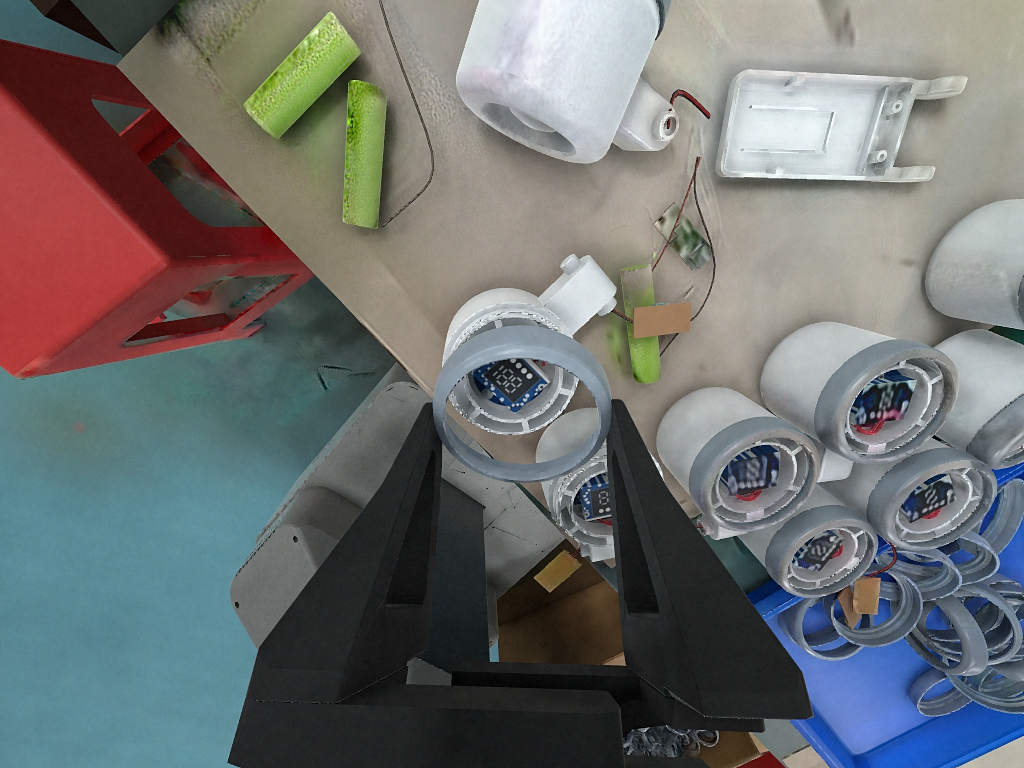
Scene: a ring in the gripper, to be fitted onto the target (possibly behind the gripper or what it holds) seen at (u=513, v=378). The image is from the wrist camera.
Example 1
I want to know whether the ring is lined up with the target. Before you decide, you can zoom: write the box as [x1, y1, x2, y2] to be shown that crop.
[400, 280, 650, 530]
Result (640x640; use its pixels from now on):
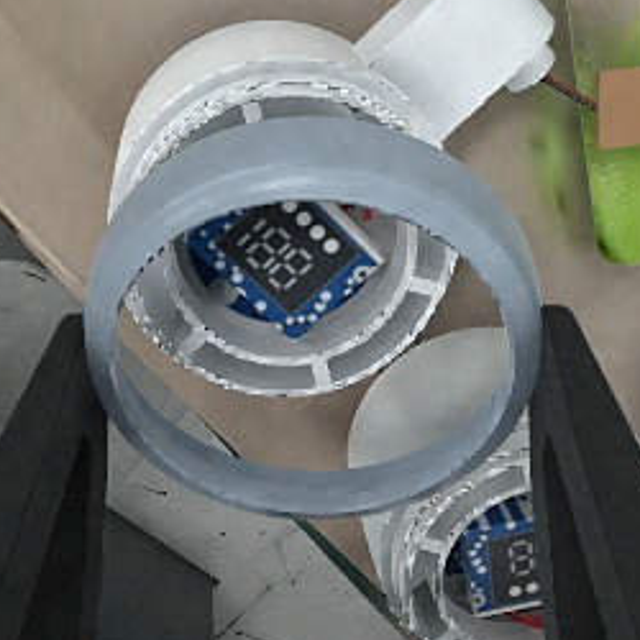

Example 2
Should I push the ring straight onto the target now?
No. Swing the ring's rear end 11° right and 10° closer to the camera, pivoting on its leading end. Then slide it straight on.

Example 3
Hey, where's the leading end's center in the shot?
(312, 317)

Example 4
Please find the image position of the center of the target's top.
(291, 253)

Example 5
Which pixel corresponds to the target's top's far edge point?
(332, 393)

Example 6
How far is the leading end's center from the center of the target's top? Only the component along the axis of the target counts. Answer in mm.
23 mm

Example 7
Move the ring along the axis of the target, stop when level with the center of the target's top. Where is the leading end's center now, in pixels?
(294, 256)
